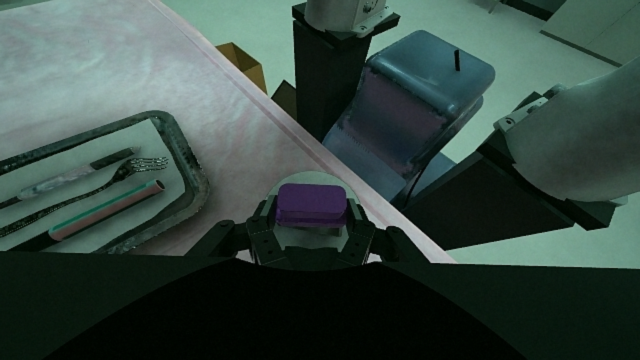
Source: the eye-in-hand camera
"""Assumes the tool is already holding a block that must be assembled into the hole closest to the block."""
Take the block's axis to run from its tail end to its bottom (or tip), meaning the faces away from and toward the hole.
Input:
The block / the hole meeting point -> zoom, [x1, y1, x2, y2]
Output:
[240, 170, 380, 310]
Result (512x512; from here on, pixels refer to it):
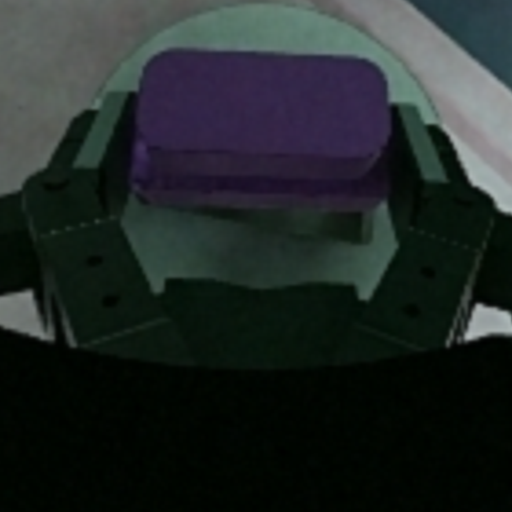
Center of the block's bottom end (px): [260, 149]
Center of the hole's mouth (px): [265, 167]
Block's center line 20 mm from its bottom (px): [262, 127]
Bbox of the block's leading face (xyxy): [136, 90, 377, 212]
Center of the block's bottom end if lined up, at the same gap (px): [267, 156]
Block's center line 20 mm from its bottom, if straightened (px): [263, 124]
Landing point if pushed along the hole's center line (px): [259, 161]
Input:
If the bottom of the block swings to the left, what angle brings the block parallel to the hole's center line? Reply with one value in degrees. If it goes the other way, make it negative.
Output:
0
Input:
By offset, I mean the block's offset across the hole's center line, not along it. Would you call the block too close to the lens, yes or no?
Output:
No
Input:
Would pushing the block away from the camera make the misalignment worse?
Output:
Yes
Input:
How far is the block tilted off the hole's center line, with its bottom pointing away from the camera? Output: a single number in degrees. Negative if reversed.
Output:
+2
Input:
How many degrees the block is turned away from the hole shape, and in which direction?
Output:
8° counterclockwise
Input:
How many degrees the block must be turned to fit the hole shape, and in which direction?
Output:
8° clockwise
